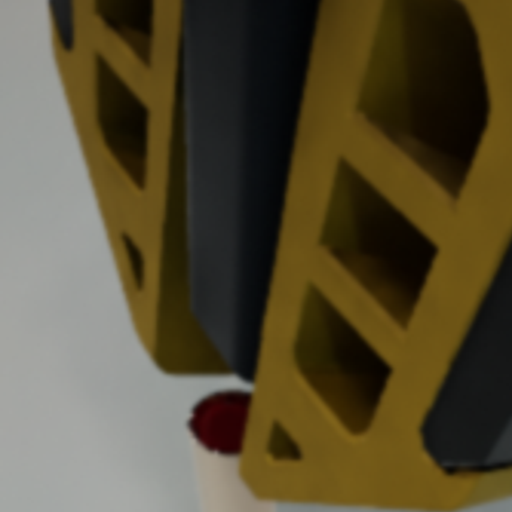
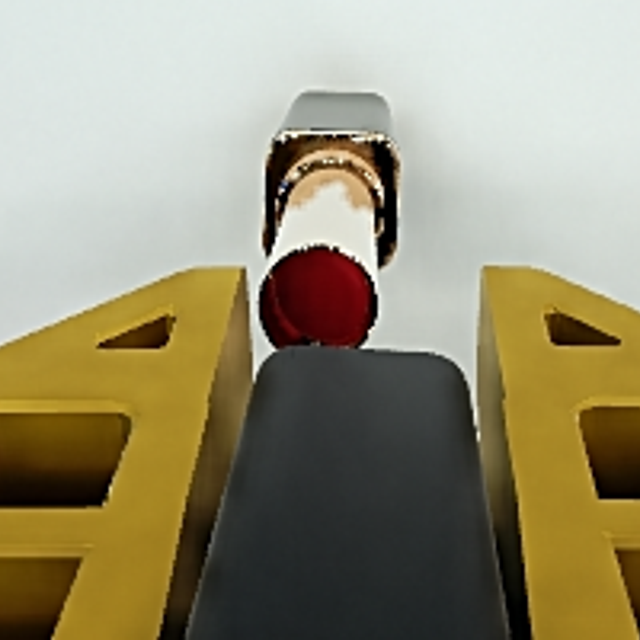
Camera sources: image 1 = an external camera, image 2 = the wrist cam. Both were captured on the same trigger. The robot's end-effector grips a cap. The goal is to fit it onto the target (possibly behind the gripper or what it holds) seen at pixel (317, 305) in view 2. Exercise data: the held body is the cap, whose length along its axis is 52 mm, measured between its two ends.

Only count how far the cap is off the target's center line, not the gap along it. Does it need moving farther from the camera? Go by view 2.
No.
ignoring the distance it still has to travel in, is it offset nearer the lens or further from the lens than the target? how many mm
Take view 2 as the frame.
further from the lens, 7.5 mm
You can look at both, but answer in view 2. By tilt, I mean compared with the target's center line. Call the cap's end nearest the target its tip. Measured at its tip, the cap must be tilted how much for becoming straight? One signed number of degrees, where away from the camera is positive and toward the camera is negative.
+4°
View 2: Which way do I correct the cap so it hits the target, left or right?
left
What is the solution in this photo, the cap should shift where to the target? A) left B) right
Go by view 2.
A
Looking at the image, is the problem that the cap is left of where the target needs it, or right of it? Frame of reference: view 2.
It's right of it.
